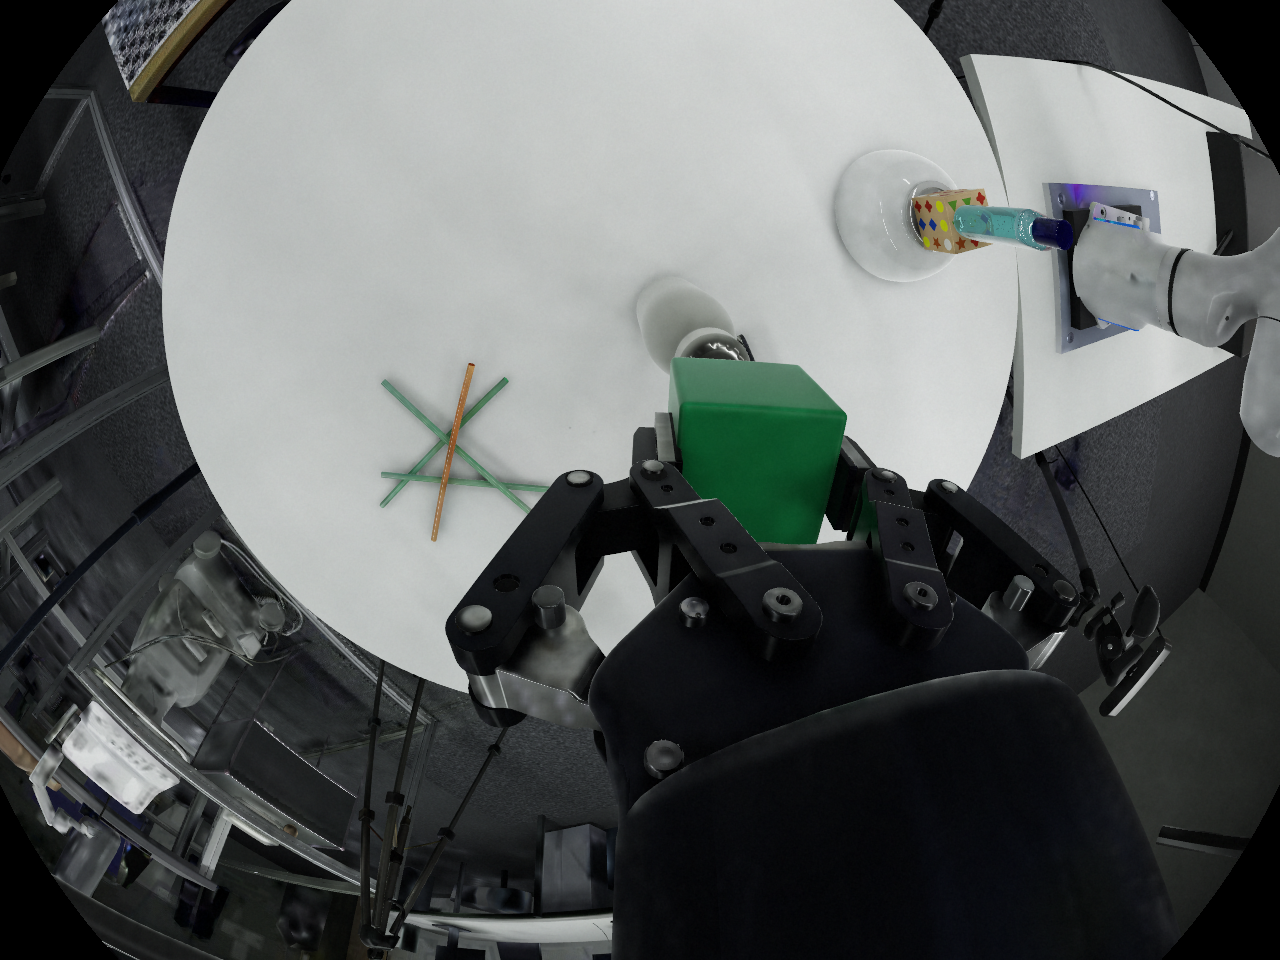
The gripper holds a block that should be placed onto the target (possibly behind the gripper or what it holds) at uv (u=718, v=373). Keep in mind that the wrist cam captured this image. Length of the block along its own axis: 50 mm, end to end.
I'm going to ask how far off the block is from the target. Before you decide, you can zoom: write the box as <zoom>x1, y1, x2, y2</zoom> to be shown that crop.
<zoom>610, 270, 890, 550</zoom>
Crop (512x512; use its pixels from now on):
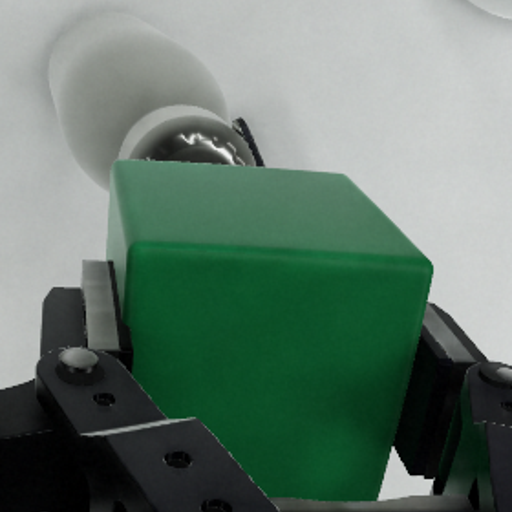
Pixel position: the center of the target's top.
(197, 190)
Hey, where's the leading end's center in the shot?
(220, 276)
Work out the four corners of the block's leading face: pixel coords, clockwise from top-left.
(111, 156), (348, 171), (312, 382), (98, 376)
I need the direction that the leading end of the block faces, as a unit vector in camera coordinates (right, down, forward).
[0.01, -0.50, 0.87]
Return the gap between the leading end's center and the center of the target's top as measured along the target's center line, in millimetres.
87 mm
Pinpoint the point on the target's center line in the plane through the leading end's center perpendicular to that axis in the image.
(276, 300)
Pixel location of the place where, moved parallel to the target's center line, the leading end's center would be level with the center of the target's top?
(156, 171)
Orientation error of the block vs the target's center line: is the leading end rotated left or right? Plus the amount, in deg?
right, 3 deg
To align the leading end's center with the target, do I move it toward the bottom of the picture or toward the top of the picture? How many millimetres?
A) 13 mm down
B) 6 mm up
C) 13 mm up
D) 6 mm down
D
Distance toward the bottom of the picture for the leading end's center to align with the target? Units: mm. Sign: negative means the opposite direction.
6
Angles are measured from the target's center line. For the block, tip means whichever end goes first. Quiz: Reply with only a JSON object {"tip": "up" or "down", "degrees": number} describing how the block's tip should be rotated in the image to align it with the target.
{"tip": "down", "degrees": 2}
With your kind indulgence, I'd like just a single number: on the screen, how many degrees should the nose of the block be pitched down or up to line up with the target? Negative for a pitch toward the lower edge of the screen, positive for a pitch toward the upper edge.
-2°
